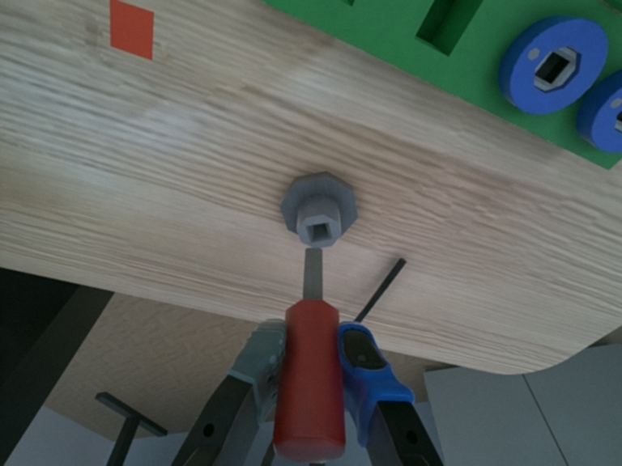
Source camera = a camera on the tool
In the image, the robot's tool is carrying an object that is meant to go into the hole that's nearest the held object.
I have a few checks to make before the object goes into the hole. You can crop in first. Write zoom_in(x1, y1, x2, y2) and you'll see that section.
zoom_in(230, 90, 430, 290)
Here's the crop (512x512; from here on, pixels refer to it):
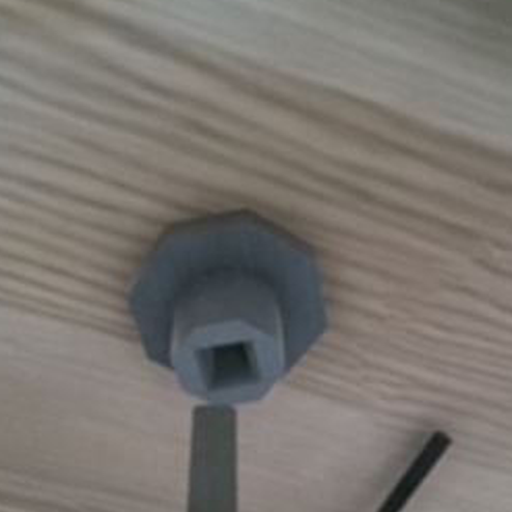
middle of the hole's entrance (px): (228, 366)
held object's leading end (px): (214, 416)
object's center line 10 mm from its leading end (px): (213, 457)
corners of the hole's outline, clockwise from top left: (195, 349), (249, 340), (259, 381), (208, 390)
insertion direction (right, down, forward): [0.02, -0.63, 0.77]
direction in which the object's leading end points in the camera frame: [0.02, -0.63, 0.78]
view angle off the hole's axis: 39.3°
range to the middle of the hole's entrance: 18.8 cm
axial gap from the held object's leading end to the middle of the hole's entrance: 37.4 mm
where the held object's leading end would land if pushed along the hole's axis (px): (217, 294)

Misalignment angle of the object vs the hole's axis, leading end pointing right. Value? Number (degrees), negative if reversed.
0.2

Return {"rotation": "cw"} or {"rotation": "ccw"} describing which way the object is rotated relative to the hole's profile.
{"rotation": "cw"}

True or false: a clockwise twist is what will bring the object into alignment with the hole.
False

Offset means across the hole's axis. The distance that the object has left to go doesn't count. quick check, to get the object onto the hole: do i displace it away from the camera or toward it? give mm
away from the camera, 19.2 mm

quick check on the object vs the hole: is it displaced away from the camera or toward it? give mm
toward the camera, 19.2 mm

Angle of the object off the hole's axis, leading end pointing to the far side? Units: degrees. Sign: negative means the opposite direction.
0.5

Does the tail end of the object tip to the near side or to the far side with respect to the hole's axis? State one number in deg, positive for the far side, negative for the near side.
-0.5
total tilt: 0.6°
